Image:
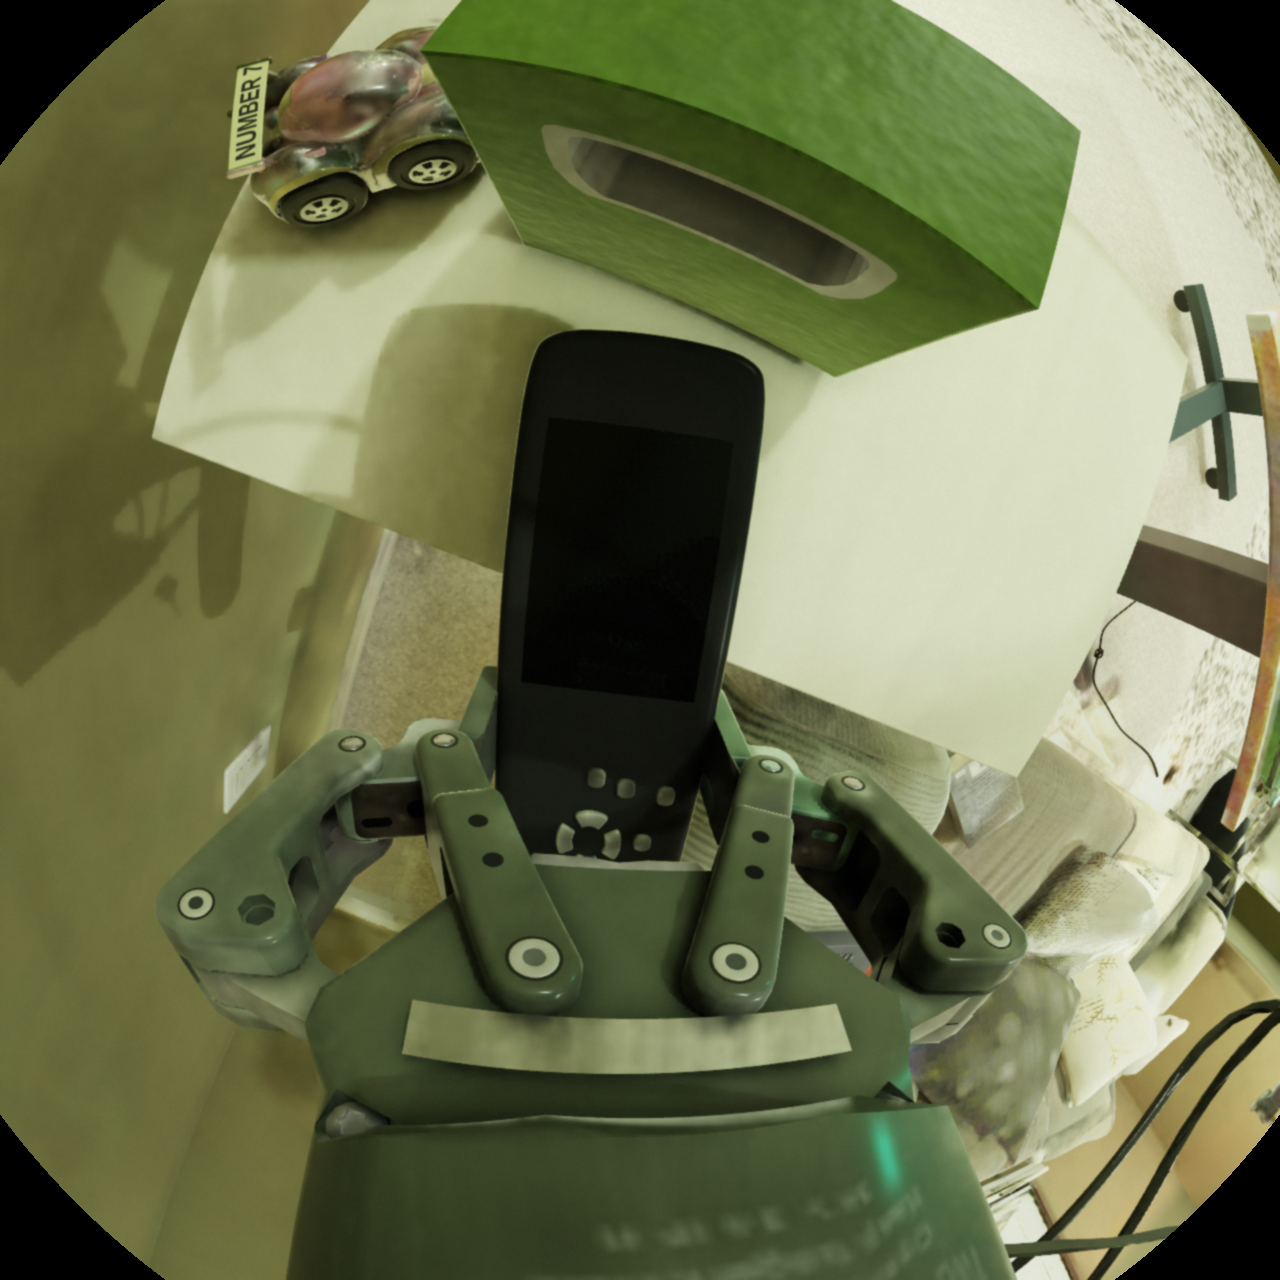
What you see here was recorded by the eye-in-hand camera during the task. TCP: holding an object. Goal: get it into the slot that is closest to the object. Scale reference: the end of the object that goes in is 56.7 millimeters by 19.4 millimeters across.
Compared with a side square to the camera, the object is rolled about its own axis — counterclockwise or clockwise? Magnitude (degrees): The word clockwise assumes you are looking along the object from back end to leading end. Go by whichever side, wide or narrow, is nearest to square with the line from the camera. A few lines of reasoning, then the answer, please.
Across its leading end, its midline runs from (569, 327) to (737, 350)
Square to the camera, that would run from (570, 327) to (737, 350)
So it's rolled about 1° clockwise
Final answer: clockwise, 1°
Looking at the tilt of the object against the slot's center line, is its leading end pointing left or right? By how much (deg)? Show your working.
Leading end at (654, 337)
50 mm back along its center line: (626, 536)
If it were straight, that would be at (571, 522)
The difference has a component of 55.8 px right
At about 4.07 px/mm, that's 55.8 / 4.07 = 13.7 mm
Its back end leans asin(13.7 / 50) = 16° that way, so its leading end points left
Final answer: left, 16°
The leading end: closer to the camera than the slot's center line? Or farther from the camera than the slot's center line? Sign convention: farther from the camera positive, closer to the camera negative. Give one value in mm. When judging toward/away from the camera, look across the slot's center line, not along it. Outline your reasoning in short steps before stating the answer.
Leading end at (654, 337), slot at (714, 212)
Gap along the axis ≈ 23.3 mm
Pushed straight in, it lands at (692, 259)
Its miss has a component of 51.3 px farther from the camera
Scale that way ≈ 1.76 px/mm
Offset = 51.3 / 1.76 = 29.1 mm
Final answer: 29.1
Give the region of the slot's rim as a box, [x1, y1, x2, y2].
[568, 136, 869, 285]
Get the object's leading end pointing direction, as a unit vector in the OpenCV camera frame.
[0.13, -0.94, -0.31]
